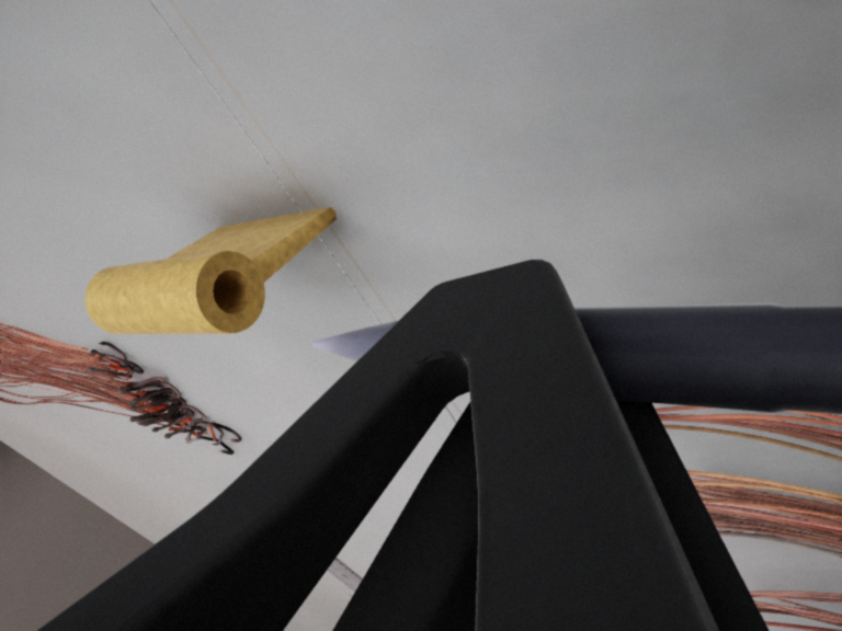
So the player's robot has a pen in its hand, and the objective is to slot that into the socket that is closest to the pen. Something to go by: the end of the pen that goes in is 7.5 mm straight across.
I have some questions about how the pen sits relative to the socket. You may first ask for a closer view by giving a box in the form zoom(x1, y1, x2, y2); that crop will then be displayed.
zoom(10, 160, 450, 600)
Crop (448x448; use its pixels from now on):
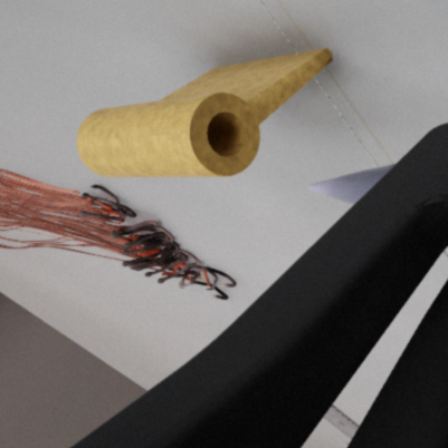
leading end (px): (310, 187)
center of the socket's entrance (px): (226, 134)
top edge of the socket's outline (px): (225, 111)
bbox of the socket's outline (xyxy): [206, 111, 245, 157]
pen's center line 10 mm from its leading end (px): (357, 188)
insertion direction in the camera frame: [-0.80, 0.02, 0.60]
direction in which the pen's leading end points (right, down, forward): [-0.74, 0.01, 0.67]
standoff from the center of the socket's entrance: 31.1 mm
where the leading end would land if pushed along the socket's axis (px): (185, 186)
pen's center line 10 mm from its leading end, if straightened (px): (362, 187)

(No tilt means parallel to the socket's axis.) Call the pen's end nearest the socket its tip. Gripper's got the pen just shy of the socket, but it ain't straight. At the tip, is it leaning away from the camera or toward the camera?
Away

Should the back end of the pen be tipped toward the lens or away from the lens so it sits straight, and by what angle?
Away from the lens, 5°

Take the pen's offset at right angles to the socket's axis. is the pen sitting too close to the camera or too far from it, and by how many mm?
too close to the camera, 8.9 mm

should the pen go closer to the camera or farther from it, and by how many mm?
farther from the camera, 8.9 mm
